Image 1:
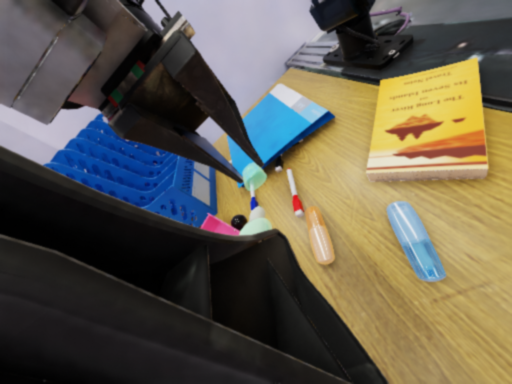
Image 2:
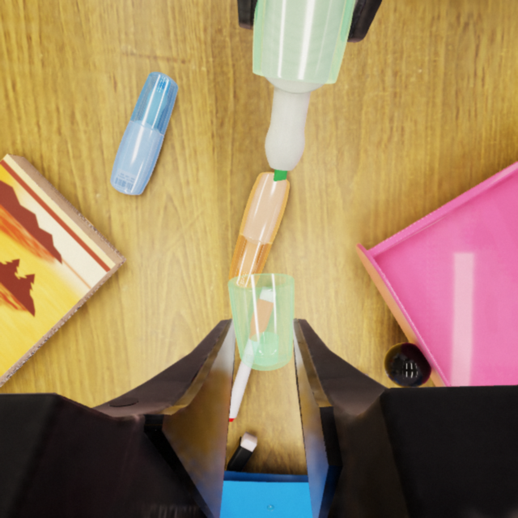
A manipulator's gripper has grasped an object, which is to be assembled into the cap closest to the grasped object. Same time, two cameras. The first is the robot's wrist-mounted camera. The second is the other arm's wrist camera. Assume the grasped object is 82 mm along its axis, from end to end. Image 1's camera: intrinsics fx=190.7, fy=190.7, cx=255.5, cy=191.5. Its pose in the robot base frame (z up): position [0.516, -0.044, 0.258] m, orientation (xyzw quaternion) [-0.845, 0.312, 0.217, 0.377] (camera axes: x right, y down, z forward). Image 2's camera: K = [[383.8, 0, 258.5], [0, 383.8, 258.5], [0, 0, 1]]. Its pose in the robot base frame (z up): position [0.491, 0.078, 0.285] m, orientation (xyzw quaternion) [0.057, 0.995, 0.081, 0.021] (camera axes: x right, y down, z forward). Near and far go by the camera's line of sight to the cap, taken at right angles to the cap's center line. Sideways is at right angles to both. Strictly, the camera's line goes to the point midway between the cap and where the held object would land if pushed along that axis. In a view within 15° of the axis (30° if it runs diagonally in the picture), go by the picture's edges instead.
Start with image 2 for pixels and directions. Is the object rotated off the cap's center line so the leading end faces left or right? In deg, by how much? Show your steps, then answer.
Leading end at (279, 181)
50 mm back along its center line: (303, 11)
If it were straight, that would be at (272, 14)
The difference has a component of 29.2 px right
At about 3.49 px/mm, that's 29.2 / 3.49 = 8.4 mm
Its rear end leans asin(8.4 / 50) = 10° that way, so its leading end points left
Final answer: 10 degrees left
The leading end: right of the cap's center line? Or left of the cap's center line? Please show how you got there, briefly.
Leading end at (279, 181), cap at (261, 281)
Gap along the axis ≈ 36.1 mm
Pushed straight in, it lands at (283, 277)
Its miss has a component of 22.5 px right
Scale that way ≈ 2.65 px/mm
Offset = 22.5 / 2.65 = 8.5 mm
Final answer: right
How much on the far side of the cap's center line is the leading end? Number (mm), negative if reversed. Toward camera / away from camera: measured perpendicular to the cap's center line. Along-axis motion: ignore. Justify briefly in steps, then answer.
Image 2: leading end at (279, 181), cap at (261, 281)
Image 1: leading end at (258, 207), cap at (255, 181)
Let g be the gap along the axis, d the offset away from image 2's camera, and s the offset to the right in image 2
s ≈ 8.5 mm
In image 2 it looks 33.9 mm out along the axis: 0.91 g + 0.41 d - 0.01 s = 33.9
In image 1 it looks 20.6 mm out along the axis: 0.44 g + 0.85 d + 0.3 s = 20.6
Solving: g = 36.2 mm, d = 2.5 mm
Final answer: +2.5
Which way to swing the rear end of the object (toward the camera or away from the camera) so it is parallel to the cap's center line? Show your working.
If it were straight, the object would be seen about 80° from end-on
It's seen about 68° from end-on
Its rear end leans 80 - 68 = 12° toward the camera, so its leading end points away from the camera
Final answer: away
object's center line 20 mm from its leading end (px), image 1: (256, 219)
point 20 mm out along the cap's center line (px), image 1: (260, 190)
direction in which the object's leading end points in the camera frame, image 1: [0.08, -0.41, 0.91]
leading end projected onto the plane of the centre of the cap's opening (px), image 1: (251, 188)
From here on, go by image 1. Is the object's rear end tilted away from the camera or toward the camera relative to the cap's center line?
toward
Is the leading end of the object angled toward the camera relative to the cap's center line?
no
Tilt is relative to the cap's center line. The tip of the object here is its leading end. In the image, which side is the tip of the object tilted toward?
Right
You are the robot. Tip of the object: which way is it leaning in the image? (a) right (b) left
a
